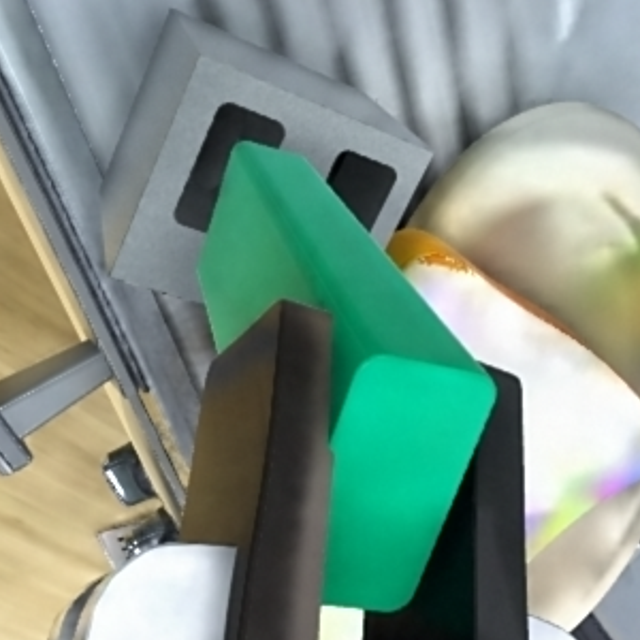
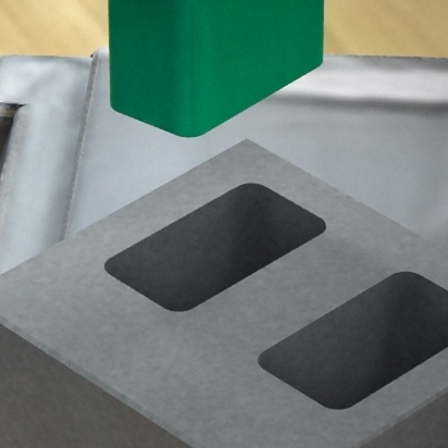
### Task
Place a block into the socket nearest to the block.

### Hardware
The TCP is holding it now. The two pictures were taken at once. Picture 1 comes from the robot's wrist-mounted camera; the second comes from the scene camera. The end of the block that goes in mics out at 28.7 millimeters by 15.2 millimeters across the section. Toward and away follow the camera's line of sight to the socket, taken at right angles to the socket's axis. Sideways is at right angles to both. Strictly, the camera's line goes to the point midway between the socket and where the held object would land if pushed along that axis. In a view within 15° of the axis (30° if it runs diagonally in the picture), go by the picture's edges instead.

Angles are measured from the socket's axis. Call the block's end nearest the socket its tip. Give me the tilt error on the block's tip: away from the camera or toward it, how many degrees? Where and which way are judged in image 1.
Away from the camera, 5.1°
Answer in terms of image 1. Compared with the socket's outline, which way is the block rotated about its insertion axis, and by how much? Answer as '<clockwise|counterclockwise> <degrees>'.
counterclockwise 6.0
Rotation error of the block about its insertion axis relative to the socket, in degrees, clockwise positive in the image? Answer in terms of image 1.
-6.0
